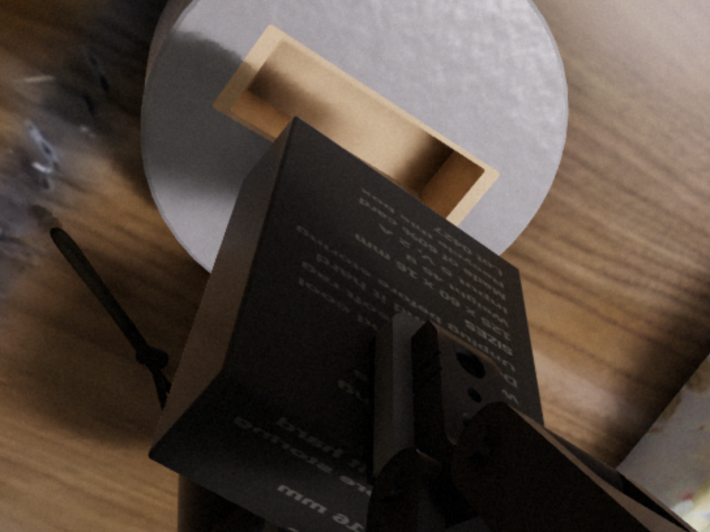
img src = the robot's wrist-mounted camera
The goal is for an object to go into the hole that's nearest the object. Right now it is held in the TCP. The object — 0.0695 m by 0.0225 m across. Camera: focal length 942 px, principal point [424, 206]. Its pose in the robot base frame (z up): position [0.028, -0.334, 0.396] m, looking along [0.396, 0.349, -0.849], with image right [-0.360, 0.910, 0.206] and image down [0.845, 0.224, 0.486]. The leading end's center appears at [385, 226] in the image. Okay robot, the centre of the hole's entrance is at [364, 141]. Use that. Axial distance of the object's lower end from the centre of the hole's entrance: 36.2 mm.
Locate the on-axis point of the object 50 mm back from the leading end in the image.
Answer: [377, 353]
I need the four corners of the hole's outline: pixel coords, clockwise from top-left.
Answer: [281, 38], [486, 170], [435, 231], [229, 110]
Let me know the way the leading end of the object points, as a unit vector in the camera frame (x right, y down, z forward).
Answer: [0.00, -0.50, 0.87]
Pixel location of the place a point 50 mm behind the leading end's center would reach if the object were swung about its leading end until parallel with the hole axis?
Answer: [427, 350]
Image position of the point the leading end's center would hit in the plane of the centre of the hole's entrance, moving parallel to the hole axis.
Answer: [363, 161]
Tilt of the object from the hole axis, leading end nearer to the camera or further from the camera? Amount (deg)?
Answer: further, 3°
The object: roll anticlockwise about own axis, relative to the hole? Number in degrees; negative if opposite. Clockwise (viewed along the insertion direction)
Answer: 0
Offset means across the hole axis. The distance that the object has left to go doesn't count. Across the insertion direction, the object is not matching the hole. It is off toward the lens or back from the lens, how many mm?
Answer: Back from the lens, 5.6 mm.
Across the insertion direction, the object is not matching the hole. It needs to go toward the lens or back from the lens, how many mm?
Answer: Toward the lens, 5.6 mm.
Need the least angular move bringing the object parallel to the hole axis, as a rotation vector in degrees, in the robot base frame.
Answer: [-11, -4, 0]
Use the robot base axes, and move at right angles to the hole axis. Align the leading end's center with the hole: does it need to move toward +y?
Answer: no
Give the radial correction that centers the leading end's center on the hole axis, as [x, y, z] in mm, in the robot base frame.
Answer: [-5.7, -1.7, 0.0]
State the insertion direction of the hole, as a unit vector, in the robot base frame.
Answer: [0.00, 0.00, -1.00]
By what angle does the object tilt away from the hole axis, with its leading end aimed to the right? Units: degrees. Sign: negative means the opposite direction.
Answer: 11
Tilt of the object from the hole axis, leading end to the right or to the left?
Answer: right
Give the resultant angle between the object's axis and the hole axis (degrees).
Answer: 12°
